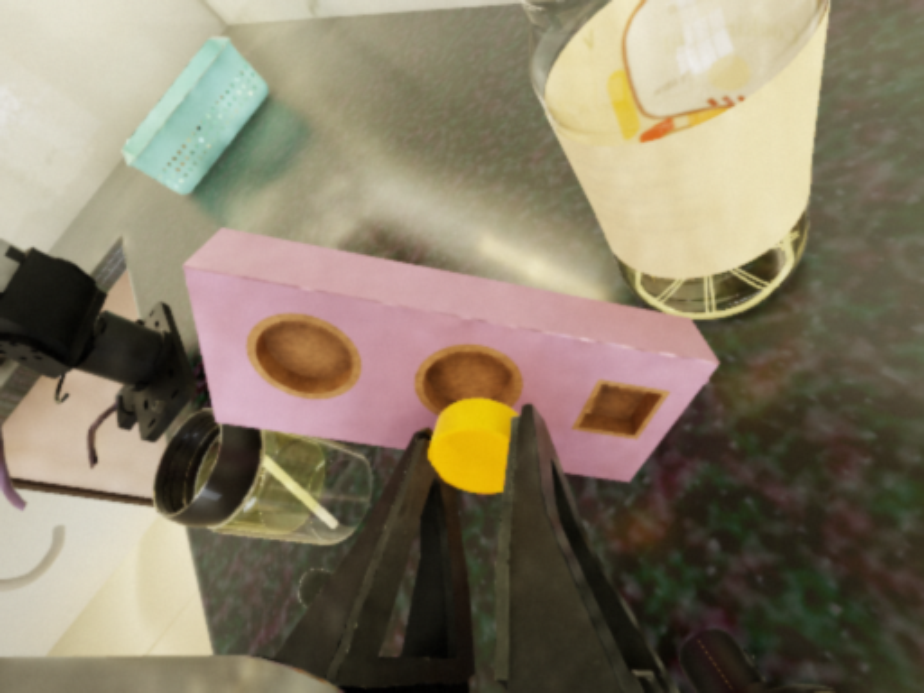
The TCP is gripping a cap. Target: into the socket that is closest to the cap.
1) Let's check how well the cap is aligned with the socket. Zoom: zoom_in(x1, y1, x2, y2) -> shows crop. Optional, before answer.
zoom_in(400, 310, 590, 500)
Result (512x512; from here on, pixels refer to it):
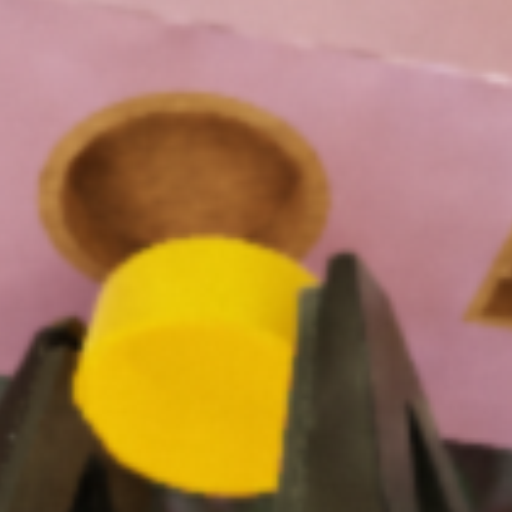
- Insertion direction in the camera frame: [0.02, -0.63, 0.78]
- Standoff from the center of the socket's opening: 16.6 mm
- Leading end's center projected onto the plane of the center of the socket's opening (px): (218, 221)

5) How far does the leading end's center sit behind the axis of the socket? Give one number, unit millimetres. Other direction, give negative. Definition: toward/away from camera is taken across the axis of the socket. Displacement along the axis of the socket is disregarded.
2.8
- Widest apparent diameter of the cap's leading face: 250 px
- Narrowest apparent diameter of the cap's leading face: 170 px

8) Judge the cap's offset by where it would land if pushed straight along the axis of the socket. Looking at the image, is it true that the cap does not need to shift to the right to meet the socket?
Yes

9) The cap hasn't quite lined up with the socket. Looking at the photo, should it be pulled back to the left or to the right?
It should be pulled back to the left.

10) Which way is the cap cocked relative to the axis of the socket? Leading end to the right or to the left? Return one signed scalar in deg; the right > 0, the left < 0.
8

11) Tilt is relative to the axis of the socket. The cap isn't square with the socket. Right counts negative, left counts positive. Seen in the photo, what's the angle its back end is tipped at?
8°
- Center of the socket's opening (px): (183, 205)
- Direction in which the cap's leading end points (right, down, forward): [0.16, -0.59, 0.79]
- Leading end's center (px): (221, 323)
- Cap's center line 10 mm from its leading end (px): (209, 392)
